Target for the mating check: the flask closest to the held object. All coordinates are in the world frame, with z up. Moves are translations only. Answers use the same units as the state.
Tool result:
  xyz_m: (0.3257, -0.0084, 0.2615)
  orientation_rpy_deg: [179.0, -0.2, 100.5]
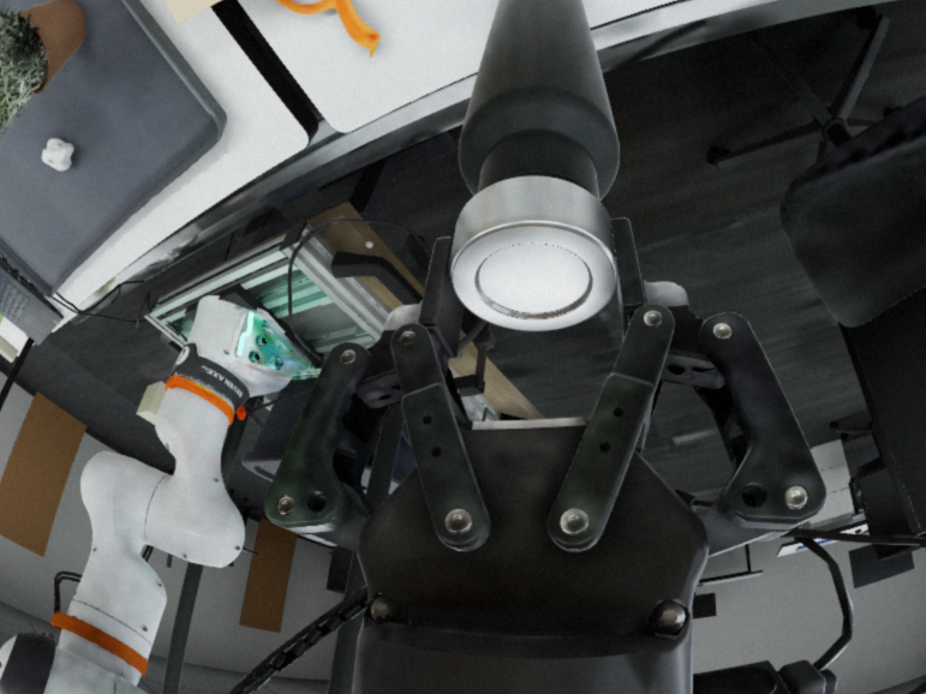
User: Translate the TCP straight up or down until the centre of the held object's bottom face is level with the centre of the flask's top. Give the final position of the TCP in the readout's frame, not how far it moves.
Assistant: (0.3257, -0.0084, 0.2510)
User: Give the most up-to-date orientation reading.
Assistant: [179.0, -0.2, 100.5]
